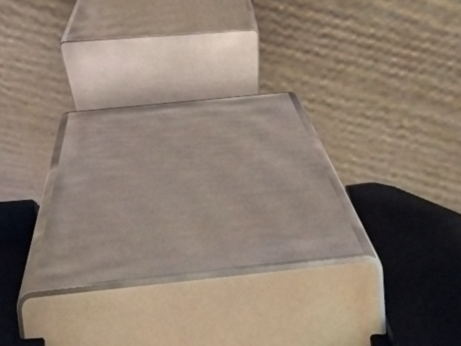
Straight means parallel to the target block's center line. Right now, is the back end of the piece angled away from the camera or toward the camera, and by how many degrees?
Toward the camera, 8 degrees
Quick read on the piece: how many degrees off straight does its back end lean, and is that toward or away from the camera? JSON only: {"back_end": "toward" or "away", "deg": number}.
{"back_end": "toward", "deg": 8}
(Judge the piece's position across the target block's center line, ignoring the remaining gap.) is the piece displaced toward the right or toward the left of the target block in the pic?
toward the right
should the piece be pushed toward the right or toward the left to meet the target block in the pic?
toward the left
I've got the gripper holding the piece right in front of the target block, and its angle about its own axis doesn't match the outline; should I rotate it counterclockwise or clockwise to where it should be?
Rotate it 2° clockwise.
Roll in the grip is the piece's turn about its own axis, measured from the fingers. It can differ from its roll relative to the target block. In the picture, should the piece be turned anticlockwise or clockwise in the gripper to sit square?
clockwise
